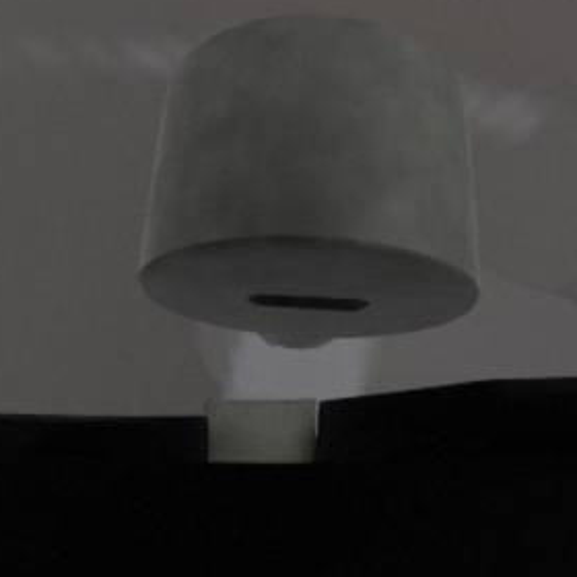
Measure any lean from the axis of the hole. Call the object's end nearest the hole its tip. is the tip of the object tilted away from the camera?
yes

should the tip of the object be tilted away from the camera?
no

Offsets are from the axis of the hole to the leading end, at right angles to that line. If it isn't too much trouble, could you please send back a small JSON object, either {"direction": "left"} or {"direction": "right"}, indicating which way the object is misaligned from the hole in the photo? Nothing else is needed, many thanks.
{"direction": "left"}

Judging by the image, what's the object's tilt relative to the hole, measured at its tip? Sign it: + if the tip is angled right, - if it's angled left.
-4°
